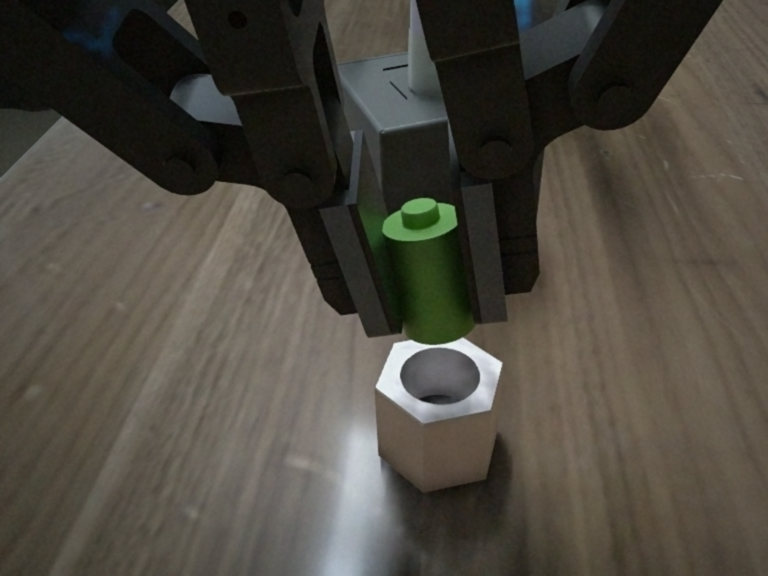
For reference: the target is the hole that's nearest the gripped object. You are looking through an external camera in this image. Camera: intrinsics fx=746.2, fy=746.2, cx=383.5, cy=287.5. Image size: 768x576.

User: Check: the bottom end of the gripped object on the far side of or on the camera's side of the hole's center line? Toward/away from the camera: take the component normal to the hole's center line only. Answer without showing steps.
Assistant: Camera's side
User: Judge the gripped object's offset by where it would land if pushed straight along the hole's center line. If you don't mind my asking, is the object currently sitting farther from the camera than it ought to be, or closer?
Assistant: closer
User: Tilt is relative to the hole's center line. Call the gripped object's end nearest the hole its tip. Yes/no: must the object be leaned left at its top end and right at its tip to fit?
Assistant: no
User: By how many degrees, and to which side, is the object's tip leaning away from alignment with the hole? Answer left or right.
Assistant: 10 degrees, right
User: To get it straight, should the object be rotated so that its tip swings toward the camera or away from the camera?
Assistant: Away from the camera
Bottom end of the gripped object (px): (440, 323)
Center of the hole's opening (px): (439, 374)
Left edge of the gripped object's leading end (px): (403, 327)
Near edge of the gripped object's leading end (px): (439, 345)
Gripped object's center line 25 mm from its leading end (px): (421, 219)
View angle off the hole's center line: 45°
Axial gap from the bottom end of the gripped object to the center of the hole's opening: 20.9 mm
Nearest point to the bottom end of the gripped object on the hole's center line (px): (441, 307)
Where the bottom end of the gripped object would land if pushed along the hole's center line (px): (439, 390)
